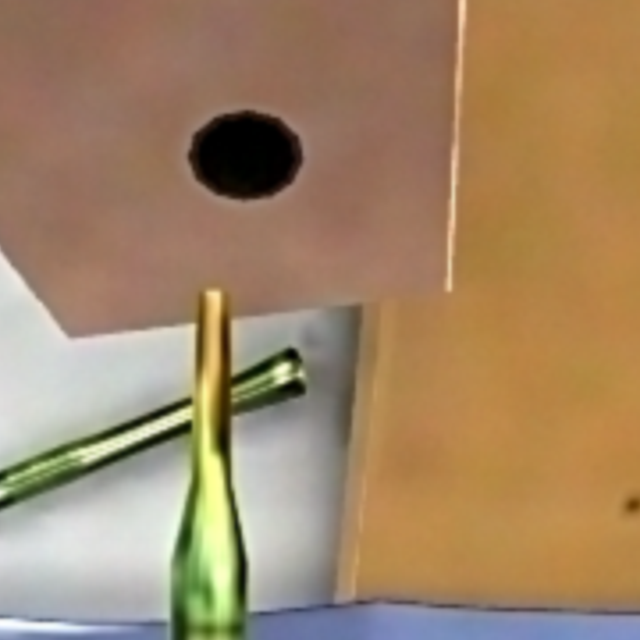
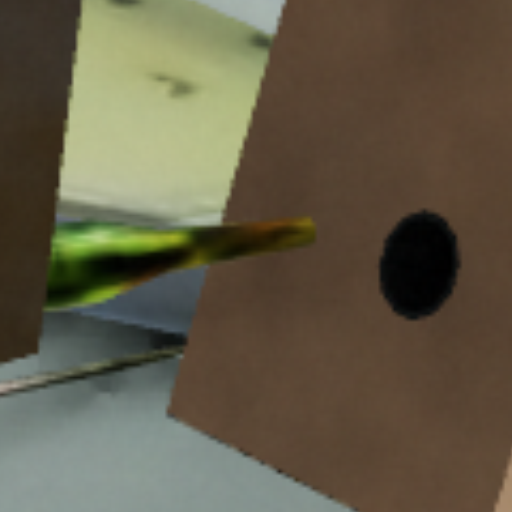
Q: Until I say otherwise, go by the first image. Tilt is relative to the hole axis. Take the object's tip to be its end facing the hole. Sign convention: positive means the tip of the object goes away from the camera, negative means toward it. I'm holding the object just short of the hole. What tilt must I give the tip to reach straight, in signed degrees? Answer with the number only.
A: 16
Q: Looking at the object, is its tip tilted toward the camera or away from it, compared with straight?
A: toward
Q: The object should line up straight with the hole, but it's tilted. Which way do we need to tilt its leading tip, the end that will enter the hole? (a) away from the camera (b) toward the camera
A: a
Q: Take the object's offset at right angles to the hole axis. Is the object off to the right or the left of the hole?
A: It's off to the left.
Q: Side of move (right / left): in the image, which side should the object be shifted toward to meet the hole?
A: Right
